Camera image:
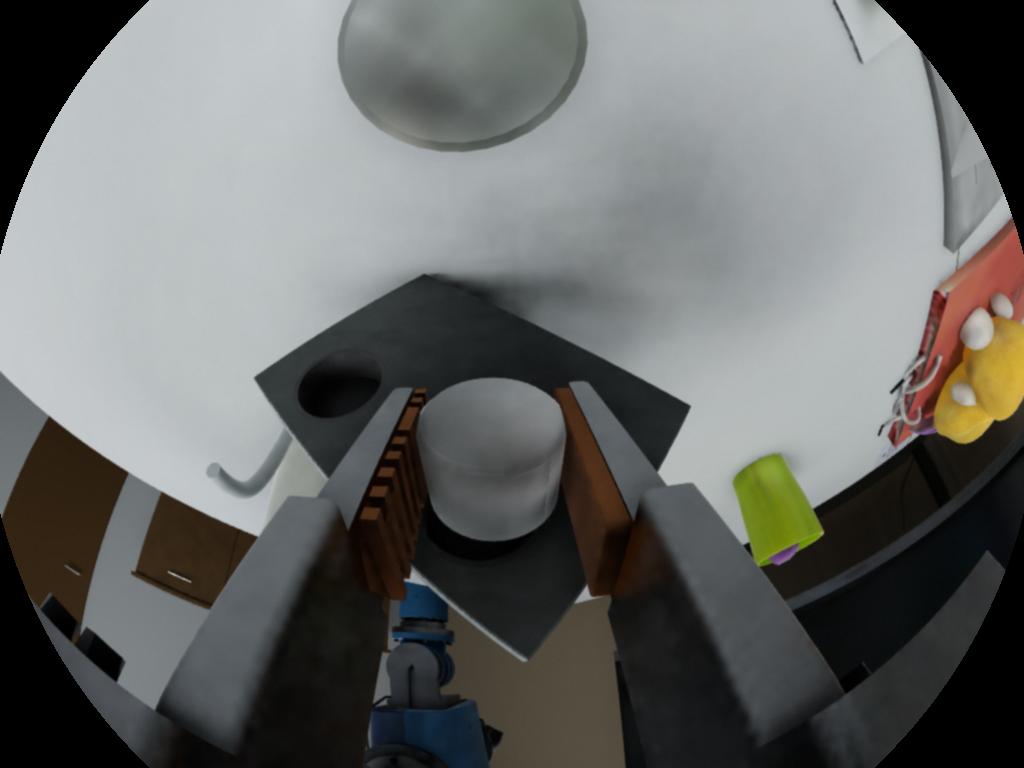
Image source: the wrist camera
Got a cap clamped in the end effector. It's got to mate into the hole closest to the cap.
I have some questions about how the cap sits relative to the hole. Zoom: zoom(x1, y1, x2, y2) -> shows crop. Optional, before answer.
zoom(330, 380, 630, 680)
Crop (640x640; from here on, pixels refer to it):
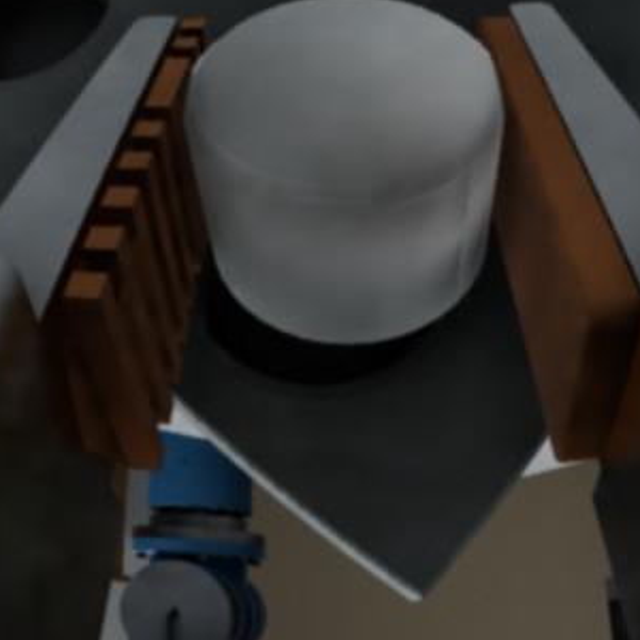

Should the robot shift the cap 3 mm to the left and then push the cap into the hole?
No. Tilt the cap's tail end 13° toward the viewer, pivoting on its leading end. Then make that move, and guide it straight in.
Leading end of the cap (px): x=349, y=228
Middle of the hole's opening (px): x=318, y=258
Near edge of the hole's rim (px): x=325, y=385
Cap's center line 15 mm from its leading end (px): x=344, y=110
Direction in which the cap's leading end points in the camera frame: [-0.01, 0.83, 0.55]
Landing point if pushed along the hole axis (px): x=350, y=256
